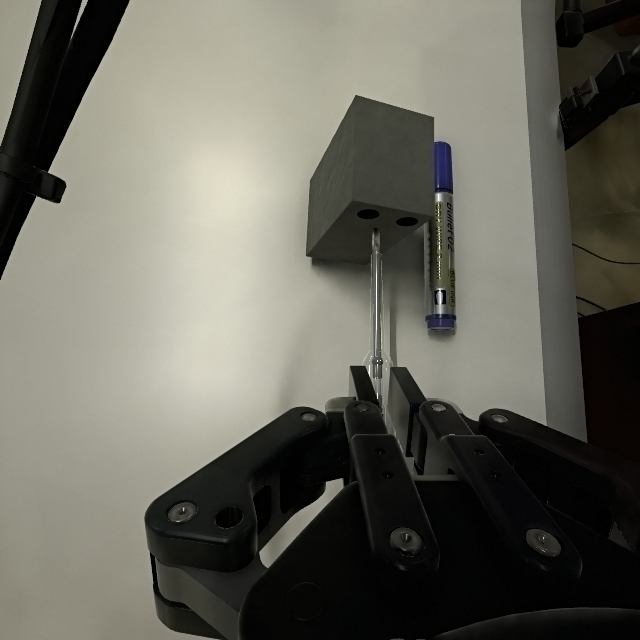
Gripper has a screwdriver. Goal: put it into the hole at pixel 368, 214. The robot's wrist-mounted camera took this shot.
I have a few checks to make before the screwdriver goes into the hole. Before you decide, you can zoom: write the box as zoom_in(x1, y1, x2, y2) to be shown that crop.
zoom_in(320, 180, 420, 280)
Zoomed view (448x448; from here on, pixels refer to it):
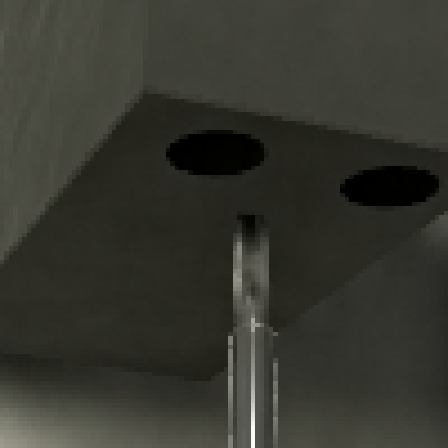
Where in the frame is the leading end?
[251, 215]
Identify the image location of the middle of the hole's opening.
[216, 154]
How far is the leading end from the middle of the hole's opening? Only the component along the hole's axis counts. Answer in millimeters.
4.1 mm
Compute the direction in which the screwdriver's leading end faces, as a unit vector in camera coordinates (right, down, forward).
[0.03, -0.97, 0.24]
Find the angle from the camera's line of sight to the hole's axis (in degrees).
64°
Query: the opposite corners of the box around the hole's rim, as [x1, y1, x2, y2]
[166, 131, 266, 176]
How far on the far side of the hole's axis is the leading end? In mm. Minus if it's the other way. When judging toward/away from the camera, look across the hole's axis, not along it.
6.6
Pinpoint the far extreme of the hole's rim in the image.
[216, 176]
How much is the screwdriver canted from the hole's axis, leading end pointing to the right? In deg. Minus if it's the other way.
-2
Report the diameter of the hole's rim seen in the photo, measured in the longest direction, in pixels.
101 px
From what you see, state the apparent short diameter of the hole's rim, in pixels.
45 px
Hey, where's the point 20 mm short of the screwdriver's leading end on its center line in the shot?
[252, 385]
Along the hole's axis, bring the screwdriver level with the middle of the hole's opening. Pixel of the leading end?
[251, 181]
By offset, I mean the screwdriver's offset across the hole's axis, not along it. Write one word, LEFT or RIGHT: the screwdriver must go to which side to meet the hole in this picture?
LEFT
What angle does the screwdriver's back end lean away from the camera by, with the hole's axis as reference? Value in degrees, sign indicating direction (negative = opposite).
-3
